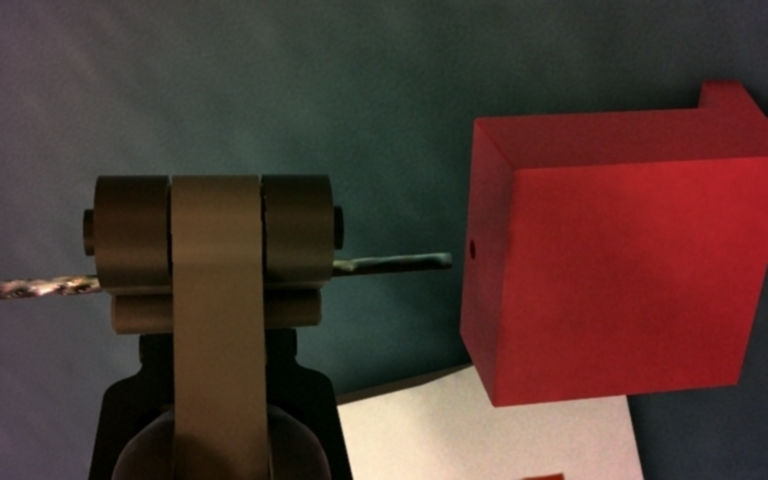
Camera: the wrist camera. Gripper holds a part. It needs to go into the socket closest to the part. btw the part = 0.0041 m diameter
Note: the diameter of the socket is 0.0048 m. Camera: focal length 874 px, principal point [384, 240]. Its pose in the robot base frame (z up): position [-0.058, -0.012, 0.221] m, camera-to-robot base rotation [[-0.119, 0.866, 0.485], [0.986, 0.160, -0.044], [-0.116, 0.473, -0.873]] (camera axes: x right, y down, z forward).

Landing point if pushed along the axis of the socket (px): [464, 260]
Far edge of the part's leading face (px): [446, 261]
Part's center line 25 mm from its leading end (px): [347, 267]
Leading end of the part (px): [449, 261]
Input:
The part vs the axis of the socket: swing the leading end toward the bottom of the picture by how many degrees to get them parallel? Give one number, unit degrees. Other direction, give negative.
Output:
0
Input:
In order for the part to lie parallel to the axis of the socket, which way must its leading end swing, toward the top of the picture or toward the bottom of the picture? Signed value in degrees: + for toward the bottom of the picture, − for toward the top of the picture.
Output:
0
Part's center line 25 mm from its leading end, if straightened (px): [346, 268]
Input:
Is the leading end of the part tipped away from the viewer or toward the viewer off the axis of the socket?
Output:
Away
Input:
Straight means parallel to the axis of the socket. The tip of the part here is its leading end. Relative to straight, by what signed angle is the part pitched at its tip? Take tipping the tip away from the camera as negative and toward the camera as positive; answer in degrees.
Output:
-5°
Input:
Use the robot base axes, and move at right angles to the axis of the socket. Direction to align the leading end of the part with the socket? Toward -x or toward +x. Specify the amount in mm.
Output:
6 mm -x
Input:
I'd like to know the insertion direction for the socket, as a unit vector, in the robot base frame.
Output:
[-0.09, 0.95, -0.28]
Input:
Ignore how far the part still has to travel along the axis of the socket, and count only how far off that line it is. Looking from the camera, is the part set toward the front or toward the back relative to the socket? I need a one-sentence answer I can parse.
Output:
It is set toward the back.
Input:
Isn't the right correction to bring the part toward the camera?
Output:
Yes
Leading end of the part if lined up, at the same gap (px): [456, 250]
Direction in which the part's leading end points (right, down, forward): [0.97, -0.06, 0.25]
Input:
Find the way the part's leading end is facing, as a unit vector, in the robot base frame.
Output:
[-0.04, 0.93, -0.36]
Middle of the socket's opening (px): [472, 249]
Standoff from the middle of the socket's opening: 4 mm
